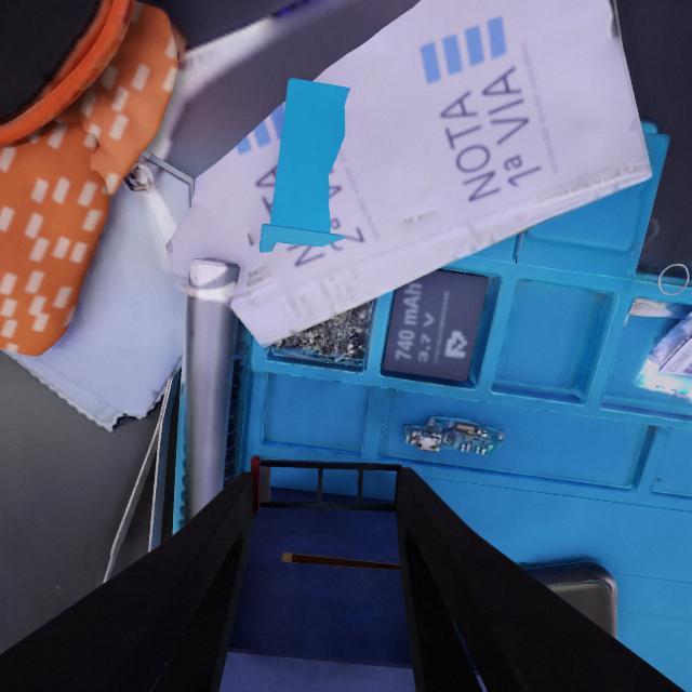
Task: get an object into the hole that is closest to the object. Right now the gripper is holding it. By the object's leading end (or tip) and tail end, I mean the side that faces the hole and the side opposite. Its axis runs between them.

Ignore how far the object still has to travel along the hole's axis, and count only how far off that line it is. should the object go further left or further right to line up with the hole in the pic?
further right
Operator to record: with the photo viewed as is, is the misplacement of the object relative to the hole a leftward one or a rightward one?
Leftward
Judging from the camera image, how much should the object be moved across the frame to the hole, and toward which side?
11.8 mm toward the right
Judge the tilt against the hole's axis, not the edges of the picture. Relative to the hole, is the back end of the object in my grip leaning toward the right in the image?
No
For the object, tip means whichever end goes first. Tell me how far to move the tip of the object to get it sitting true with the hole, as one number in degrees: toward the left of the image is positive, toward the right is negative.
5°
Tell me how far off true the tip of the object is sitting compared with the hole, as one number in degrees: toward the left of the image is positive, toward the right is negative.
-5°
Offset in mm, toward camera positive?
11.9 mm
